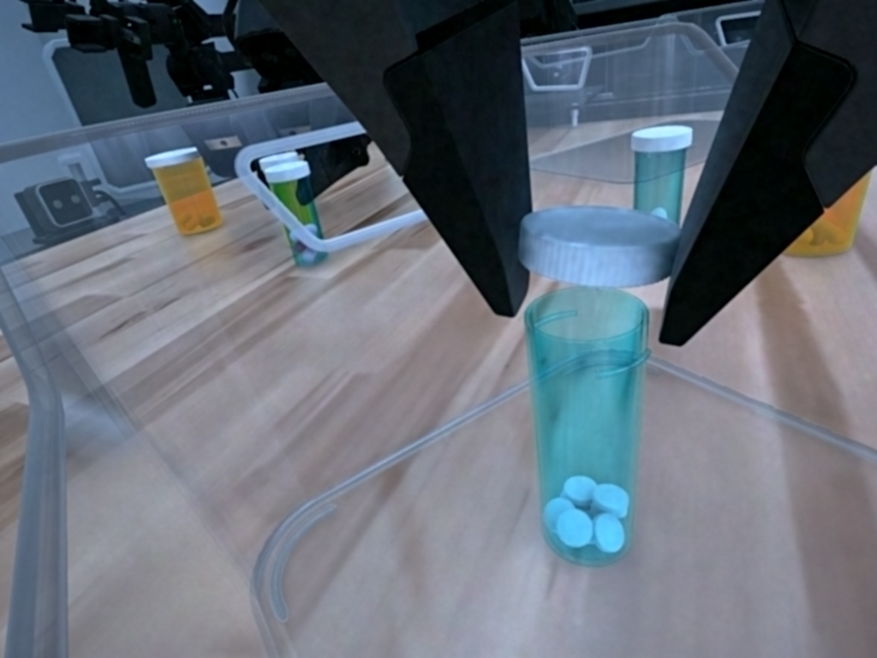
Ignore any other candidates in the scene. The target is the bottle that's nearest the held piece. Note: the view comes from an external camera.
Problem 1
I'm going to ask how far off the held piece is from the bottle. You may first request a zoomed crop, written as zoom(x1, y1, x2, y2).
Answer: zoom(510, 160, 810, 460)
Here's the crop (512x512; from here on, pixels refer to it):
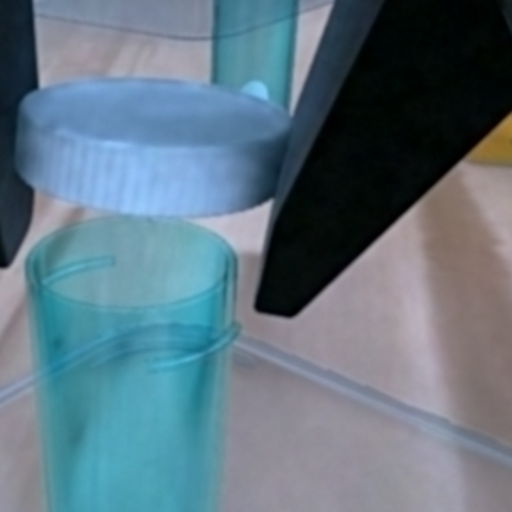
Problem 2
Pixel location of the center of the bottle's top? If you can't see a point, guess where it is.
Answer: [127, 258]
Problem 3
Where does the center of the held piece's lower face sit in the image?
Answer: [143, 170]
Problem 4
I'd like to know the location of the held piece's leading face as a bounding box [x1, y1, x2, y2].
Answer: [15, 132, 281, 220]
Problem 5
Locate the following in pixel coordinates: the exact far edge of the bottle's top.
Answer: [128, 214]
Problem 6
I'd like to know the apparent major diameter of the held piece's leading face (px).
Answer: 268 px
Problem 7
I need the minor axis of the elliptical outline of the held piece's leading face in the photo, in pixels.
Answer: 85 px
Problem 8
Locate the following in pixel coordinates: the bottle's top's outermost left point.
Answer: [24, 259]
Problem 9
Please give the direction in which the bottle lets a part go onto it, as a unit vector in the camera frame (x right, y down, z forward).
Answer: [0.14, 0.87, 0.47]
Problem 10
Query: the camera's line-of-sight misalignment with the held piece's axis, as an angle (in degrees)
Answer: 71 deg
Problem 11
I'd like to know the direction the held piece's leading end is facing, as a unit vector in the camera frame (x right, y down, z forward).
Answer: [0.01, 0.89, 0.46]
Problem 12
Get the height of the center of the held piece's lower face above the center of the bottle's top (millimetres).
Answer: 11 mm
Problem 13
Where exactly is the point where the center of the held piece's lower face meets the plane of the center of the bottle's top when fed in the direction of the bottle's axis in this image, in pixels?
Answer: [143, 266]
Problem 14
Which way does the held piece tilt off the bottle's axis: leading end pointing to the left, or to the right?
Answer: left
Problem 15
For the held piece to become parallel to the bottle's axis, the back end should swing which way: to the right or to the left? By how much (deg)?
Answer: left, 7 deg
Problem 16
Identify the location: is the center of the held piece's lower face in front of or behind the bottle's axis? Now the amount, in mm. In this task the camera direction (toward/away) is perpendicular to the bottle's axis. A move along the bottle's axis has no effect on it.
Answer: in front, 2 mm
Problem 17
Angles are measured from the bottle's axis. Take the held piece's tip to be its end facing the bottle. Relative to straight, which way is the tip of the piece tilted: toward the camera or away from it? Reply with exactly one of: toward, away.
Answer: toward
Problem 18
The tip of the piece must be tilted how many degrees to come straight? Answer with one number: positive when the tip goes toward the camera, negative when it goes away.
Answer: -3°
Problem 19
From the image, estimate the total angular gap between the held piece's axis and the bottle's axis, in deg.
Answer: 8 deg
